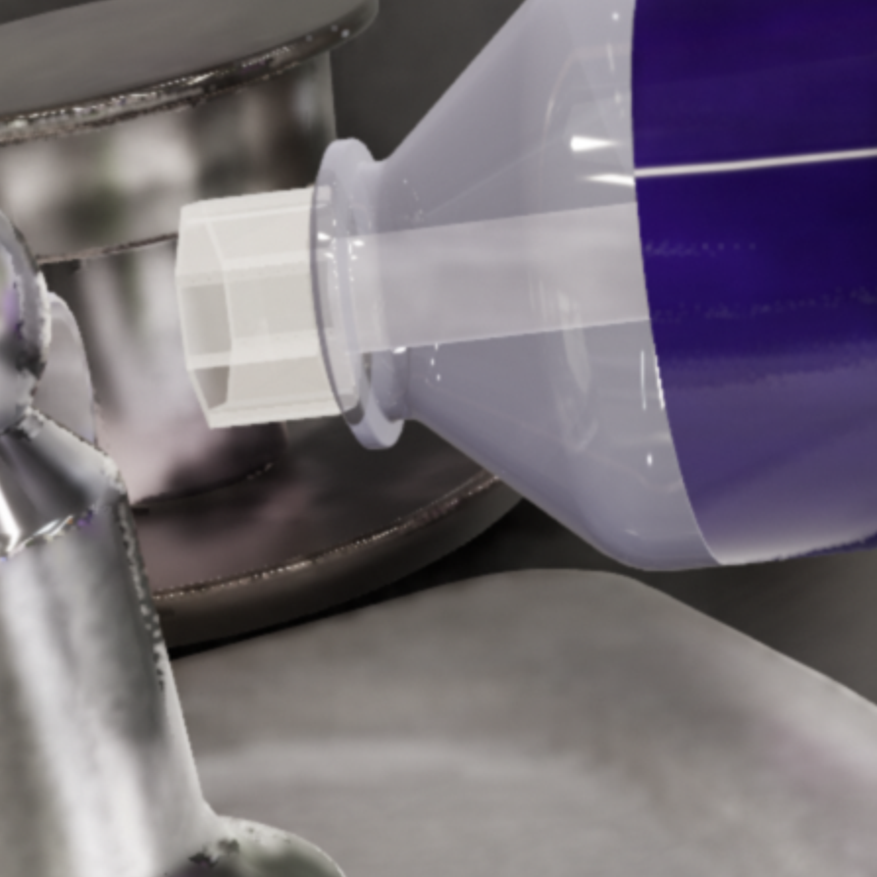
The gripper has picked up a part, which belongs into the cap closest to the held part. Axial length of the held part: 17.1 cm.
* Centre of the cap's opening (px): [63, 446]
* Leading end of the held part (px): [206, 313]
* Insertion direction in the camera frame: [-0.96, 0.06, 0.27]
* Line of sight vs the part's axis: 76°
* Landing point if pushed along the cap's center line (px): [75, 322]
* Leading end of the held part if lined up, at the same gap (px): [195, 438]
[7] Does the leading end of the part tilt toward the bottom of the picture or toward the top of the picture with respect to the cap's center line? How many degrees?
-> 3° down
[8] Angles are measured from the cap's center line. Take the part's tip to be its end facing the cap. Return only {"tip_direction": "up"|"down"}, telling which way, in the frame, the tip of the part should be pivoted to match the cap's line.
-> {"tip_direction": "up"}
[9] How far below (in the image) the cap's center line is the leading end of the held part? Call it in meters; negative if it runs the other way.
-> -0.0095
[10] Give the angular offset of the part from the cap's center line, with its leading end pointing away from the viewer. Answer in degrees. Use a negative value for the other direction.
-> 1
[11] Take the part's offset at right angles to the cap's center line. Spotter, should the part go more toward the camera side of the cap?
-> Yes
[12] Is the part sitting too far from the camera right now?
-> Yes
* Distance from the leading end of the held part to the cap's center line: 0.0115 m
